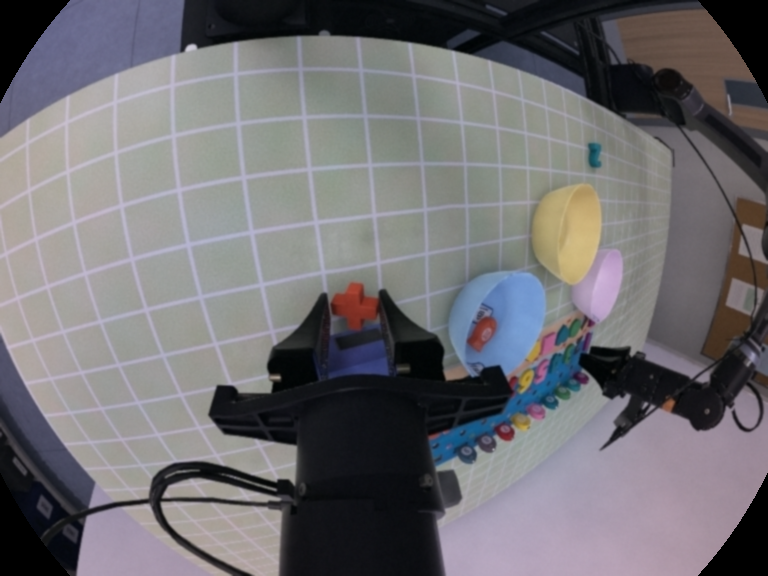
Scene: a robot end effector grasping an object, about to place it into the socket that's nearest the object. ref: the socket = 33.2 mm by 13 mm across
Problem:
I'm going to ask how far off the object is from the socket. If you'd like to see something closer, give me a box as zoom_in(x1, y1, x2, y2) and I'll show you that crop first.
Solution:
zoom_in(300, 250, 420, 370)
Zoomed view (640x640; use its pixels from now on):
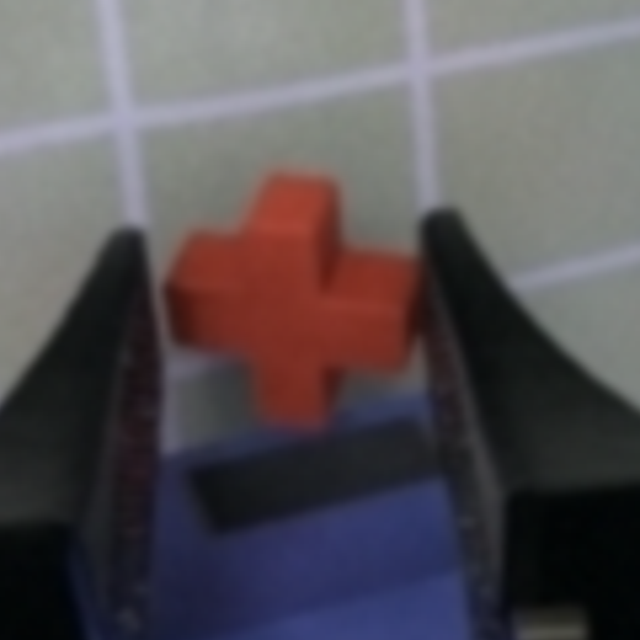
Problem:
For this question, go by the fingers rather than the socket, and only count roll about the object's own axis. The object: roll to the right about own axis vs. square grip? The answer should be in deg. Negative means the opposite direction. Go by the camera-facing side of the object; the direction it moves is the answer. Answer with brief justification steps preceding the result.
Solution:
Across its leading end, its midline runs from (270, 394) to (338, 404)
Square in the fingers, that would run from (268, 401) to (339, 396)
So it's rolled about 17° to the left
Final answer: -17
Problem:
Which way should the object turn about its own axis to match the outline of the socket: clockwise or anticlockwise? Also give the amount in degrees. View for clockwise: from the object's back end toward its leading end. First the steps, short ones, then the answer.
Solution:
Across its leading end, its midline runs from (270, 394) to (338, 404)
Matched to the socket, that would run from (270, 408) to (336, 389)
So it's rolled about 35° clockwise
Final answer: anticlockwise, 35 degrees
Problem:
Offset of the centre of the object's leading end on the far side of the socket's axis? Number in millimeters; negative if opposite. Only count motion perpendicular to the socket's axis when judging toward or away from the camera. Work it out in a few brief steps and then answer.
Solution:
Leading end at (303, 399), socket at (317, 472)
Gap along the axis ≈ 7.4 mm
Pushed straight in, it lands at (303, 438)
Its miss has a component of 33.5 px further from the camera
Scale that way ≈ 5.01 px/mm
Offset = 33.5 / 5.01 = 6.7 mm
Final answer: 6.7
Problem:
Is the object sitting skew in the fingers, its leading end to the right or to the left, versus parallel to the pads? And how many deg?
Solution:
0 degrees
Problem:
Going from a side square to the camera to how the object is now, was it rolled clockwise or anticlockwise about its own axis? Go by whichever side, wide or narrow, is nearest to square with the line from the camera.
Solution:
clockwise
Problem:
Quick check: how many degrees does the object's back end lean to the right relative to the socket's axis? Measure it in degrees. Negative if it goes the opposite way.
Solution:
-4
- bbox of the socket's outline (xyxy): [186, 414, 449, 535]
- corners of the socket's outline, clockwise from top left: (186, 469), (411, 414), (449, 474), (216, 535)
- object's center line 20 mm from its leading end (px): (295, 283)
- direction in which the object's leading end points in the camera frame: [0.00, 0.82, 0.58]
